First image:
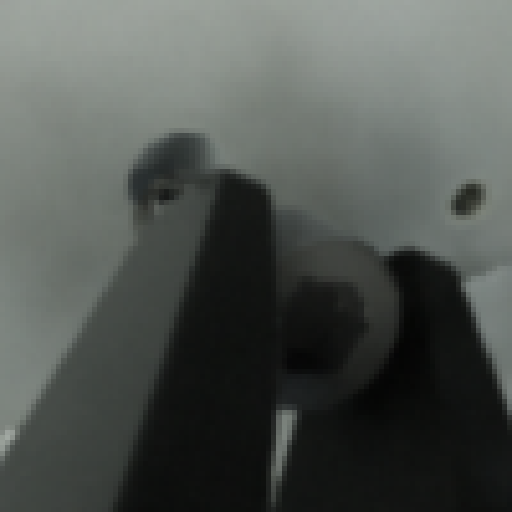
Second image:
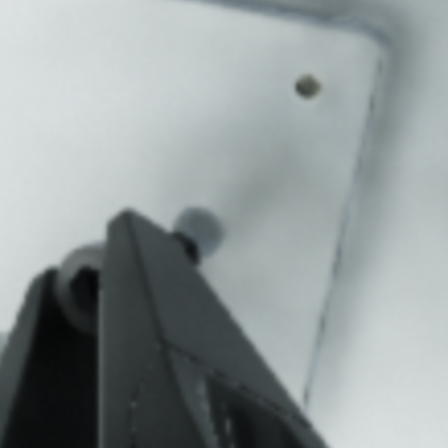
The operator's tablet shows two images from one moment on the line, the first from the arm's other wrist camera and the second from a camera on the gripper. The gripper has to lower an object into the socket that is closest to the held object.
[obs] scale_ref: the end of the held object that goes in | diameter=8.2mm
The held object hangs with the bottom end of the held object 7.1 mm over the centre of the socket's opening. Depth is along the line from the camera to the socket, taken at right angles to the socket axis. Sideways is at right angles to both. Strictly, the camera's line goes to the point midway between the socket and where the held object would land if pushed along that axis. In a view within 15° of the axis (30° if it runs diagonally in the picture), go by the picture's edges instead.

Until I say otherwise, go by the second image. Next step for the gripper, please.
Swing the object's back end 14° right and 6° down in the image, pivoting on its leading end. Shift the object 2 mm right and 2 mm up in the image. Then push it straight in.
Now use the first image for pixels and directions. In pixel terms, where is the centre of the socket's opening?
[177, 177]
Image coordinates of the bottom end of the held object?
[179, 214]
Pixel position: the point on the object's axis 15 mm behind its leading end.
[248, 269]
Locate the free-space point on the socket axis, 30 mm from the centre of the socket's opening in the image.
[311, 382]
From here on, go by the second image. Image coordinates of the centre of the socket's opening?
[197, 232]
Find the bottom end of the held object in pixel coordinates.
[178, 255]
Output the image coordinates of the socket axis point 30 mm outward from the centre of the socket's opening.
[155, 295]
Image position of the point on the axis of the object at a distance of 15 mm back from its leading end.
[134, 273]
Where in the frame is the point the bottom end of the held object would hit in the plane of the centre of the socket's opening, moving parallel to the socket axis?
[187, 242]
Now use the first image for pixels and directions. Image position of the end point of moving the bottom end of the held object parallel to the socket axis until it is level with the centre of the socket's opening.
[152, 171]
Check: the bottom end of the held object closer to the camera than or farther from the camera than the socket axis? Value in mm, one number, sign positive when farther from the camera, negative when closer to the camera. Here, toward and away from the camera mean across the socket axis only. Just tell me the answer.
-2
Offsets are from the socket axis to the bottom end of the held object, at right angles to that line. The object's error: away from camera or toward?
Toward the camera.
